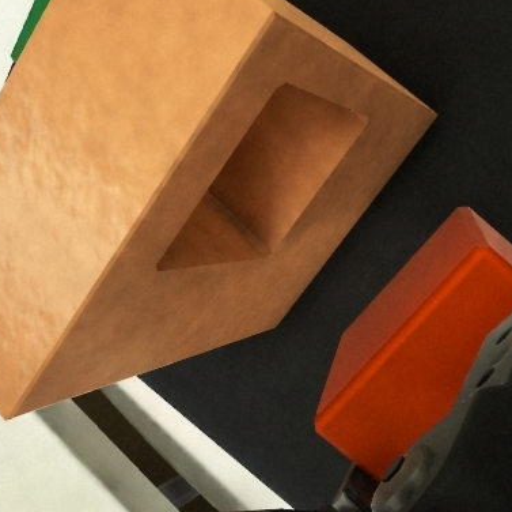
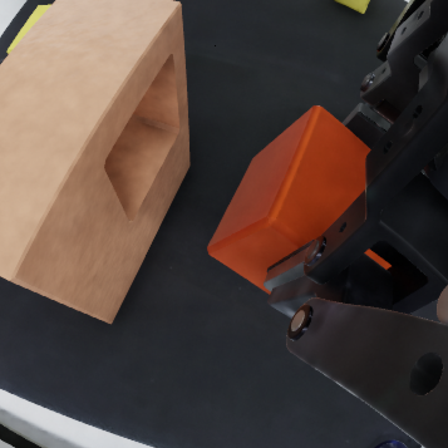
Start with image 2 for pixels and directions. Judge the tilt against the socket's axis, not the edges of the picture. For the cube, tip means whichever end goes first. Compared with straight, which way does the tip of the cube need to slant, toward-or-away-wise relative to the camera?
Away from the camera
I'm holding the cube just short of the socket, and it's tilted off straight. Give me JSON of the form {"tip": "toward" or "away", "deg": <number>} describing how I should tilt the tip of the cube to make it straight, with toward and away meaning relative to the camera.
{"tip": "away", "deg": 15}
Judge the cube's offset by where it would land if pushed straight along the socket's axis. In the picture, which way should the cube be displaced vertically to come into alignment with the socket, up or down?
Down
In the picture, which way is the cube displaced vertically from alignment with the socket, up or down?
Up
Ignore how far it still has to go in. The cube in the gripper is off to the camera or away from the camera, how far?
To the camera, 2 mm.
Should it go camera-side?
No.
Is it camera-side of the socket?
Yes.
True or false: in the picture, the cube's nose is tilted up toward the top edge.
True
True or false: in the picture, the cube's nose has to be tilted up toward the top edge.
False
